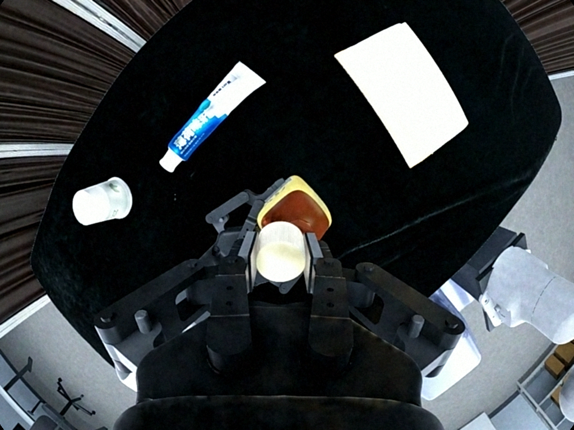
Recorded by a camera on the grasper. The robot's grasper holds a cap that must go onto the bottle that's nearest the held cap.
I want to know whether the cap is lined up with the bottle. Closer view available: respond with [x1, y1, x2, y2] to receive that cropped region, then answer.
[220, 180, 340, 300]
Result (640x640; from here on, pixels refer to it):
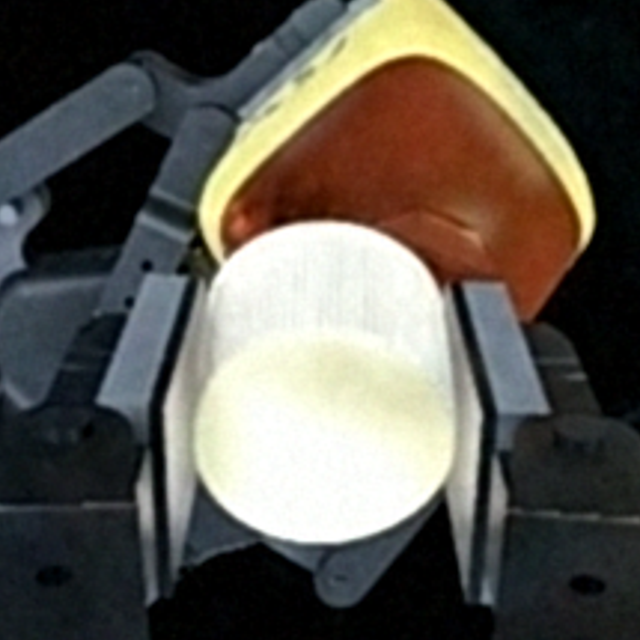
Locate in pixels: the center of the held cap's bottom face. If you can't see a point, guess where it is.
[326, 327]
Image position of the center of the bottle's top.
[421, 338]
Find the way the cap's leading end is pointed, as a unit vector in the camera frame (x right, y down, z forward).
[-0.01, -0.43, 0.90]
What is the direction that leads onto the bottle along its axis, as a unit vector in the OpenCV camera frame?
[0.00, -0.21, 0.98]
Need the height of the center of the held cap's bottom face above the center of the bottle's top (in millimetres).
4
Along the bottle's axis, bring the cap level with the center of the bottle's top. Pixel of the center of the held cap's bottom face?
[327, 316]
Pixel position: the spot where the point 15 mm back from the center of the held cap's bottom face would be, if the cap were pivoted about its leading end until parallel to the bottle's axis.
[323, 368]
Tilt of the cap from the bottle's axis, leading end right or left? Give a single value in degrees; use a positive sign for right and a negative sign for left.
0
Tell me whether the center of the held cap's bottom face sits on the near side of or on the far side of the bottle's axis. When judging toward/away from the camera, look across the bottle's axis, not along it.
near side
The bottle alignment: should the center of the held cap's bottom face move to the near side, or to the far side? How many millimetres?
3 mm to the far side
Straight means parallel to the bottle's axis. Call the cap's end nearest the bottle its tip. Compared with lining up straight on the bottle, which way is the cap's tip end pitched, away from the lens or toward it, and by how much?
Toward the lens, 13°
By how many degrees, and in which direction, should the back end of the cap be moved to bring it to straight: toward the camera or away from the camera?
13°, toward the camera
